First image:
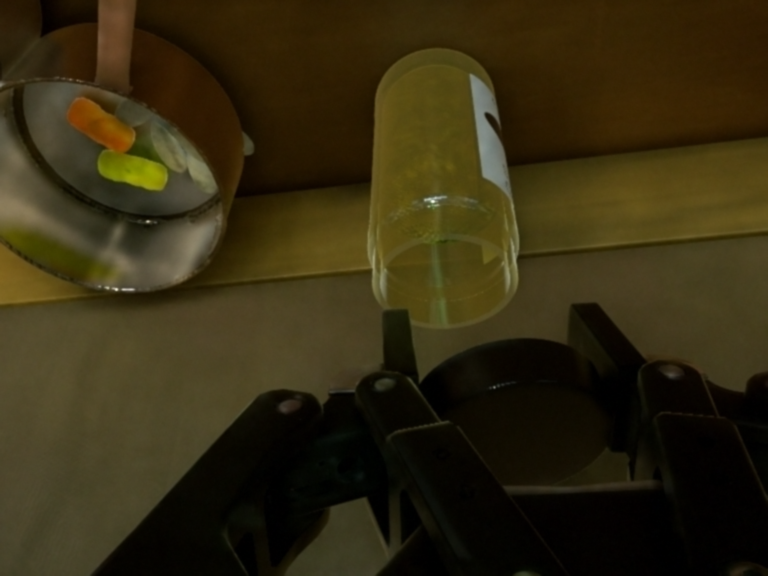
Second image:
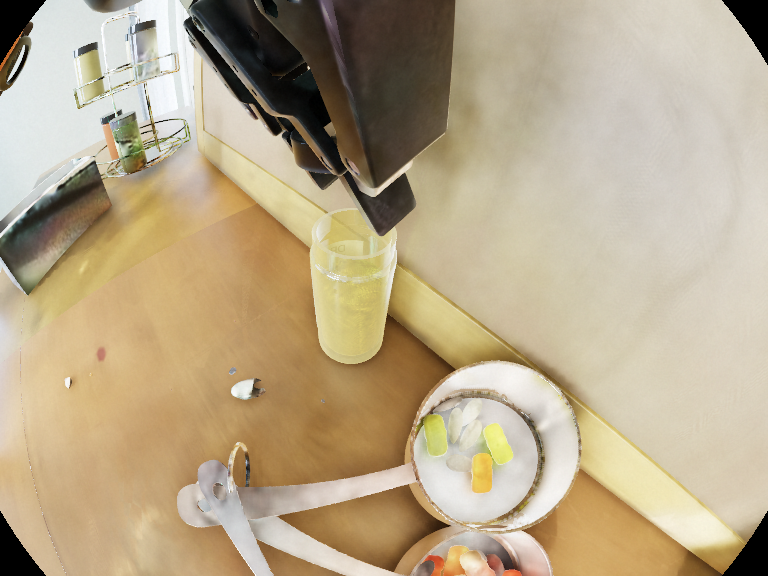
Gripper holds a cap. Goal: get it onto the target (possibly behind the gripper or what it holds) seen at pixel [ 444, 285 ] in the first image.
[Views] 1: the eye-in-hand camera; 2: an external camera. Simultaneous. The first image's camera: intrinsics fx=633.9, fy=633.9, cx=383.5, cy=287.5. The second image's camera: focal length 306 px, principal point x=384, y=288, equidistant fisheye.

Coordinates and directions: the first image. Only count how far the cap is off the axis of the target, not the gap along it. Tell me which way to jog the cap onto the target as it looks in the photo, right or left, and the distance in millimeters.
Left, 12.2 millimeters
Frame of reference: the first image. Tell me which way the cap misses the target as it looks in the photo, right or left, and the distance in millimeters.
Right, 12.2 millimeters
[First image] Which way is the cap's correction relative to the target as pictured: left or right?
Left
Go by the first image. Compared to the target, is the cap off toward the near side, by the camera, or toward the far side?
Toward the far side, 4.4 mm.
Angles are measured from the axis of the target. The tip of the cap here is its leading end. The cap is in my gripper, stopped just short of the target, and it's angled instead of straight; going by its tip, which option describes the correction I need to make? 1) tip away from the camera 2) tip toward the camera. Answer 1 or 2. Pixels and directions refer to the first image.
2
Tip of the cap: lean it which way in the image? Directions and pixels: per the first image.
Right
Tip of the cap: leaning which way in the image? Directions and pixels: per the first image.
Left
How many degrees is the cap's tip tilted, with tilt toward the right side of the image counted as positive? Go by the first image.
-6°
